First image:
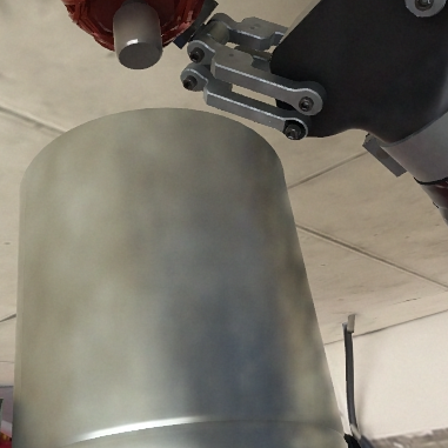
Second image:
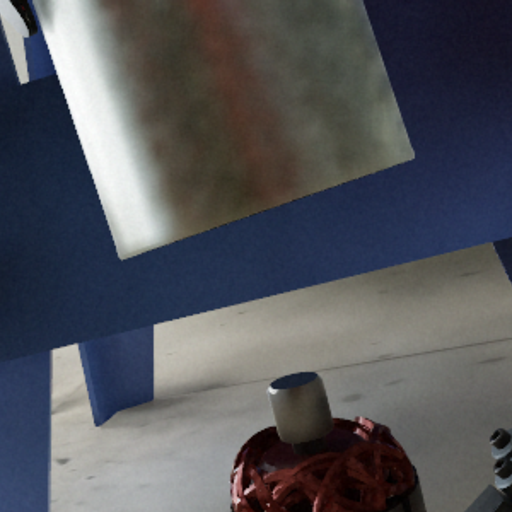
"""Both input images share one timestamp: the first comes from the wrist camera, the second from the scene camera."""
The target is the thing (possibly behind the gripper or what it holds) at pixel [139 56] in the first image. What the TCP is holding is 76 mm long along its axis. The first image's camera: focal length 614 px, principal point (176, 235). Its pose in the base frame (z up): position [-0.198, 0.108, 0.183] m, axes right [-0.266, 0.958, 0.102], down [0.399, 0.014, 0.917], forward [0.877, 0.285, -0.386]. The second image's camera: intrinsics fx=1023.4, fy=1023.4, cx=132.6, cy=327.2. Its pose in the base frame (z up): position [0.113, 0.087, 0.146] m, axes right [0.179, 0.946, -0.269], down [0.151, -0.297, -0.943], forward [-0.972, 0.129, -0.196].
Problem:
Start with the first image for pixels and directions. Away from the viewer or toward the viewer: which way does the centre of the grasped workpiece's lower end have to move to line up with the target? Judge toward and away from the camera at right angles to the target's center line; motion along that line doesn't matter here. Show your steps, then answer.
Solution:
The first image: leading end at (153, 198), target at (139, 56)
The second image: leading end at (264, 210), target at (293, 380)
Let g be the gap along the axis, d the offset away from the first image's camera, and s the offset to the right in the first image
s ≈ 0.0 mm
In the first image it looks 30.9 mm out along the axis: 0.78 g + 0.63 d = 30.9
In the second image it looks 33.1 mm out along the axis: 0.96 g - 0.24 d + 0.15 s = 33.1
Solving: g = 35.7 mm, d = 4.9 mm
=> Toward
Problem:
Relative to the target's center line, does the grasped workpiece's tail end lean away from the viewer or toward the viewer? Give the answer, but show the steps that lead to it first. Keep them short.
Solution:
If it were straight, the grasped workpiece would be seen about 64° from end-on
It's seen about 55° from end-on
Its tail end leans 64 - 55 = 9° toward the viewer, so its leading end points away from the viewer
=> Toward
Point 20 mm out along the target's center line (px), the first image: (146, 126)
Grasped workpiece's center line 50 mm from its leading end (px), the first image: (175, 420)
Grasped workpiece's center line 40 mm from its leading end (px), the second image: (197, 11)
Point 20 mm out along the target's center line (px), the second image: (269, 287)
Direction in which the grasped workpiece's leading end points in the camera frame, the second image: [0.33, 0.94, 0.06]
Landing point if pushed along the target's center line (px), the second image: (308, 383)
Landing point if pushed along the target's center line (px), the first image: (140, 69)
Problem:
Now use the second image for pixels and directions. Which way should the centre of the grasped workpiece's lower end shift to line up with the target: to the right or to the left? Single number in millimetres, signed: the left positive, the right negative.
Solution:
2.7
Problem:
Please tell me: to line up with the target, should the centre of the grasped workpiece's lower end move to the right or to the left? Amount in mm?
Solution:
Left, 2.7 mm
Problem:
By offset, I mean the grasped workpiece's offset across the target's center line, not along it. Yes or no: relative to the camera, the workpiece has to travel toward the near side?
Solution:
No
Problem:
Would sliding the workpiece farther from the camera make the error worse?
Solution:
No
